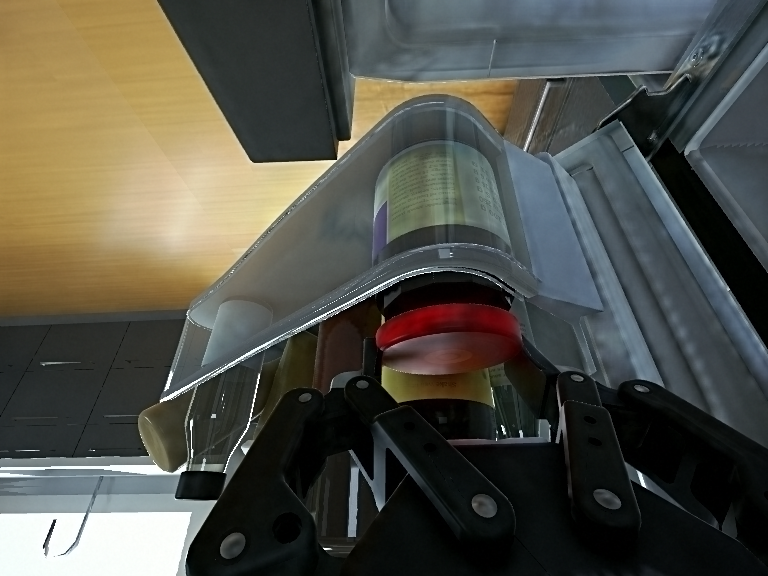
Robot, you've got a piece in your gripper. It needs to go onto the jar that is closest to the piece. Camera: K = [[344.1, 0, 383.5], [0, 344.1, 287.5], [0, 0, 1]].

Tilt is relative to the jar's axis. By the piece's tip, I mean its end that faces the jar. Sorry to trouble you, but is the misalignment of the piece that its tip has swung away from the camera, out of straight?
No
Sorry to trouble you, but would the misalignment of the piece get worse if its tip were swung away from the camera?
No
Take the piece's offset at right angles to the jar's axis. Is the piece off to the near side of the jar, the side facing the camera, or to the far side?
far
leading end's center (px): (445, 333)
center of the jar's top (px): (445, 316)
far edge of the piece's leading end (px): (447, 354)
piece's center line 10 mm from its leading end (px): (447, 354)
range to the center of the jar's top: 16.0 cm
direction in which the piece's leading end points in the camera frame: [-0.02, -0.88, 0.48]
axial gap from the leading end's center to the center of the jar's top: 6 mm
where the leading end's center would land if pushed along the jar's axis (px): (444, 320)
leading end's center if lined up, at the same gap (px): (446, 329)
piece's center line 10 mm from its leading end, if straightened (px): (447, 354)
